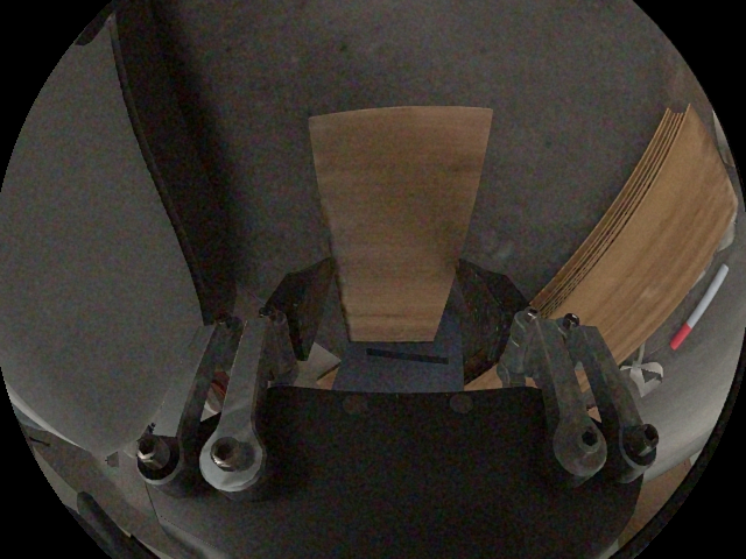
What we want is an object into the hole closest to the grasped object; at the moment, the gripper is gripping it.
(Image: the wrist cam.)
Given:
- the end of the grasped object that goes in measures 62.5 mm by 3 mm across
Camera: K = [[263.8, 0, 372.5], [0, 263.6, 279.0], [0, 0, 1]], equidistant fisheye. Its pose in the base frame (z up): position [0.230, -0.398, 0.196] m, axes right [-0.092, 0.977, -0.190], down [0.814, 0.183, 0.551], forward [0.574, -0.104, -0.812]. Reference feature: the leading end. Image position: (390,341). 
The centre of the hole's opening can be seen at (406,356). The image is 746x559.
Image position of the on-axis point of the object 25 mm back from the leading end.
(392,323)
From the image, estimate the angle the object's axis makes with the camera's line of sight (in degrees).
28.1
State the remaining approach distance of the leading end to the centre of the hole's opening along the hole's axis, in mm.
17 mm
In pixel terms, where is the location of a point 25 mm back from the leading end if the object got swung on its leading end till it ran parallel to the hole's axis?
(392,316)
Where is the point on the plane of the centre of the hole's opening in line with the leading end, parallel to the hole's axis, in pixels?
(389,356)
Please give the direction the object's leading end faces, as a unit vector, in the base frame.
[0.97, 0.06, -0.25]
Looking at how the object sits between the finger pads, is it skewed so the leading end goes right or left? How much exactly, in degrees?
0.7° left
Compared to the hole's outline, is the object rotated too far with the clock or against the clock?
against
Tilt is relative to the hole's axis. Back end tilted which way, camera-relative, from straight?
Toward the camera.
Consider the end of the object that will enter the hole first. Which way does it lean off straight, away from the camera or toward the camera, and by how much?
Away from the camera, 14.4°
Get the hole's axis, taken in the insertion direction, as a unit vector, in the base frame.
[1.00, 0.10, 0.00]
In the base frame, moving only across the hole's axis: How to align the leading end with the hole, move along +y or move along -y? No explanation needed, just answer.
+y
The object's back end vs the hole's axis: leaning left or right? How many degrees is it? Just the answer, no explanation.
1.4° right
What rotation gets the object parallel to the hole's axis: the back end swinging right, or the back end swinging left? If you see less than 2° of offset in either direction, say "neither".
neither
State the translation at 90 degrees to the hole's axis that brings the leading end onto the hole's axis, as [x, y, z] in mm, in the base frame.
[-1.3, 13.2, -1.6]
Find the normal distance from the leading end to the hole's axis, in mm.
13
